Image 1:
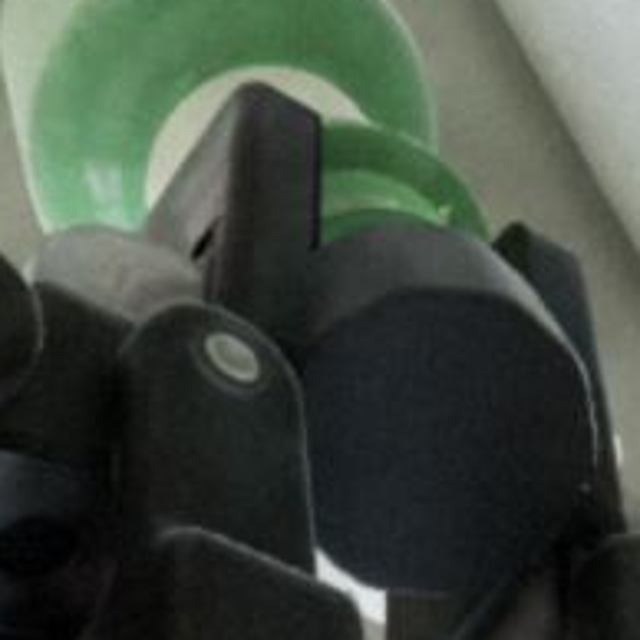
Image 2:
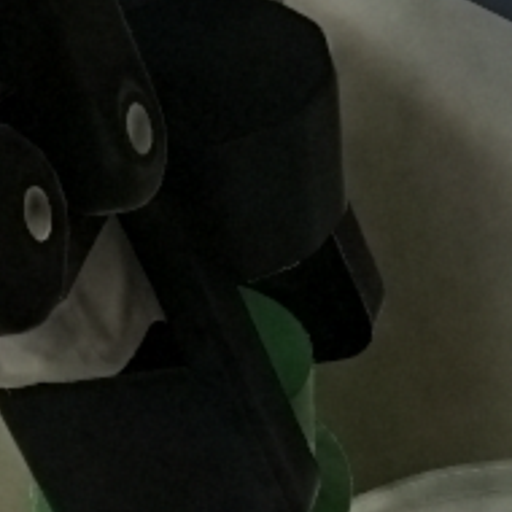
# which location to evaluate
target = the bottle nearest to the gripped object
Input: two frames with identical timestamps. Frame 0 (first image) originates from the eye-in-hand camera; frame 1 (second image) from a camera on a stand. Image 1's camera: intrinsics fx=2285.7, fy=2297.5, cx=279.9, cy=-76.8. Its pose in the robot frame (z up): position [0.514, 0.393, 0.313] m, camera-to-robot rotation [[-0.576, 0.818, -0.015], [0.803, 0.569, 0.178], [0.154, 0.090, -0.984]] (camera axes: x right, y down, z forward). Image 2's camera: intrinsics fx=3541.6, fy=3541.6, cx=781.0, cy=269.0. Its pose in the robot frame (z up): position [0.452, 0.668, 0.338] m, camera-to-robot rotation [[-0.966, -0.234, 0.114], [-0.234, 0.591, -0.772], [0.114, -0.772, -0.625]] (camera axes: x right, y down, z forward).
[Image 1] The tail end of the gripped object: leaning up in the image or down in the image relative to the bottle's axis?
Down
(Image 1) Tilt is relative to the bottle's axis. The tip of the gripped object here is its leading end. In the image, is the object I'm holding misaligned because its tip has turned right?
Yes
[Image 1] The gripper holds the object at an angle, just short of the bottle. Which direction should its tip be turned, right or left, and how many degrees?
Left, 3 degrees
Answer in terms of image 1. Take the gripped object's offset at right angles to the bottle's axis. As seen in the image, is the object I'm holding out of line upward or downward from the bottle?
upward
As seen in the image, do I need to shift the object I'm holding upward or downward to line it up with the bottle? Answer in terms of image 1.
downward
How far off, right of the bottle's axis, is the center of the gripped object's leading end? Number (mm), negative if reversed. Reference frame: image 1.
-1
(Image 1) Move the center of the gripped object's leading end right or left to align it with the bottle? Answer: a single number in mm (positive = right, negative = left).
1
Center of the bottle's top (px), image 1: [373, 332]
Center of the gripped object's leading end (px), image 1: [399, 365]
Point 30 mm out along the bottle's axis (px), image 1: [460, 451]
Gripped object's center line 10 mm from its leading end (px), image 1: [421, 420]
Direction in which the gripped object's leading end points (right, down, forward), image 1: [-0.11, -0.18, 0.98]
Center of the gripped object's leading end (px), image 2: [211, 209]
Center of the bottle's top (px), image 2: [194, 352]
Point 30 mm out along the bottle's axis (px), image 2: [198, 68]
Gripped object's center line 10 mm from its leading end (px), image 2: [199, 111]
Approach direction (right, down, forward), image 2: [-0.11, 0.77, 0.63]
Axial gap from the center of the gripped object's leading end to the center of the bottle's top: 15 mm
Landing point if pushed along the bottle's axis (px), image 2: [209, 342]
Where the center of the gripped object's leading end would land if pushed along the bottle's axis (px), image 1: [361, 314]
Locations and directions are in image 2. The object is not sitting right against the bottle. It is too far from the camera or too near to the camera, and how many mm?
Too far from the camera, by 1 mm.
